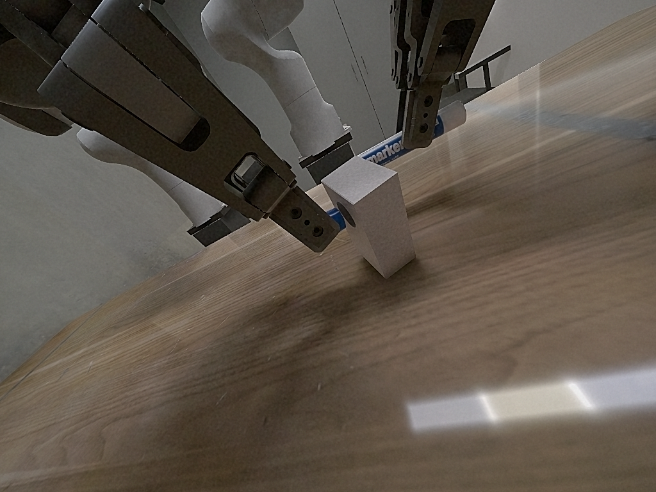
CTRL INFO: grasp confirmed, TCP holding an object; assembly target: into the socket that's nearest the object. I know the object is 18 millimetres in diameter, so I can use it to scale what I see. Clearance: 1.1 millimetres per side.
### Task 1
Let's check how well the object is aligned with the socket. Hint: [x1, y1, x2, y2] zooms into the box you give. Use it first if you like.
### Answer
[290, 170, 390, 270]
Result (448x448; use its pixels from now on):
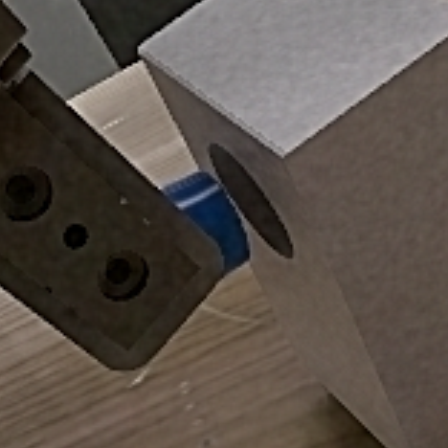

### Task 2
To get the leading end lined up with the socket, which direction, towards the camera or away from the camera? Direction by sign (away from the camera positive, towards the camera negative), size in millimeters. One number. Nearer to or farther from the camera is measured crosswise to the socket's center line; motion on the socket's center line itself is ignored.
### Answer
-5.4

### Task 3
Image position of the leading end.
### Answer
(224,215)

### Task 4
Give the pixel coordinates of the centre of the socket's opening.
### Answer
(250,201)

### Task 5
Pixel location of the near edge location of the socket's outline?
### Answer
(263,192)

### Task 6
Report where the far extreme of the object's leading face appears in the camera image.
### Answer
(213,223)

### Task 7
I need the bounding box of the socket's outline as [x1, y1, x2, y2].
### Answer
[208, 142, 294, 258]

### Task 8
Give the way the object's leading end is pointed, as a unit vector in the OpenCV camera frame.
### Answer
[0.86, -0.49, 0.14]

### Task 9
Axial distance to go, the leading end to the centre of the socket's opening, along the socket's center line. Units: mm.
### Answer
3.2 mm

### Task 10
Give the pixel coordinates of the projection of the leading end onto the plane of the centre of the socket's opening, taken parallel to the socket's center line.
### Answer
(241,203)
